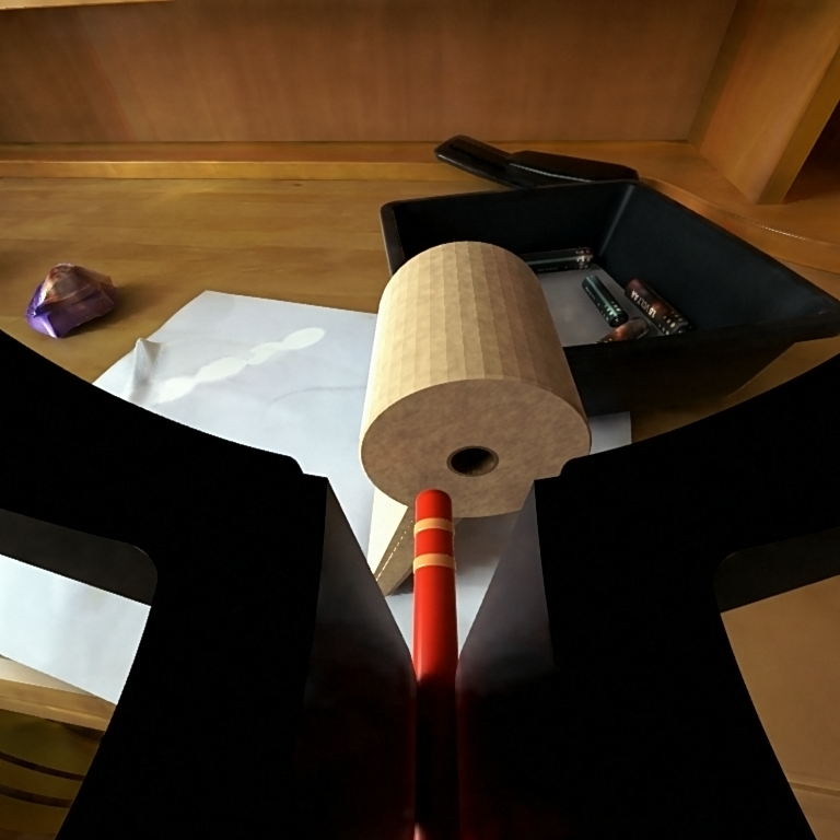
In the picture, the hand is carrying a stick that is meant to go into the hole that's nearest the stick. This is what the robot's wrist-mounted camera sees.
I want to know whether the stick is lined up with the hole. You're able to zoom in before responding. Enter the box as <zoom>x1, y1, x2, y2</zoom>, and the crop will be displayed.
<zoom>300, 350, 610, 660</zoom>
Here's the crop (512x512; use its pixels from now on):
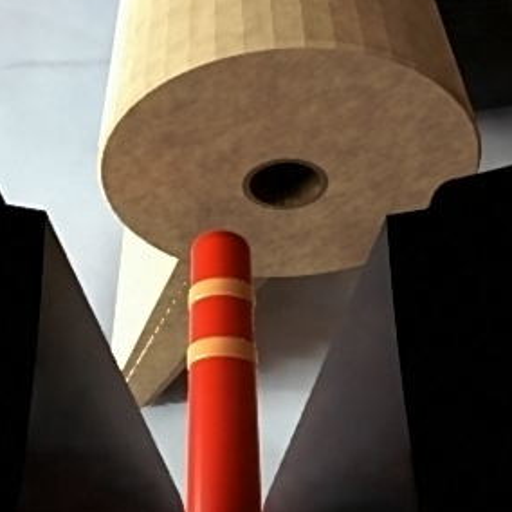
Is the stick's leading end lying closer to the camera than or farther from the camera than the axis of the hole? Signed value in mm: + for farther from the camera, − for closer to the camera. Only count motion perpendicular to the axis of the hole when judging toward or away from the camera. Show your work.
Leading end at [221, 241], hole at [285, 185]
Gap along the axis ≈ 5.7 mm
Pushed straight in, it lands at [220, 202]
Its miss has a component of 14.8 px farther from the camera
Scale that way ≈ 4.66 px/mm
Offset = 14.8 / 4.66 = 3.2 mm
Final answer: 3.2
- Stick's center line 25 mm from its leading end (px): [223, 464]
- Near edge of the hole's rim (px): [285, 162]
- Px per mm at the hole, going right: 8.1
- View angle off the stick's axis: 59°
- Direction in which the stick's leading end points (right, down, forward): [0.01, -0.75, 0.66]
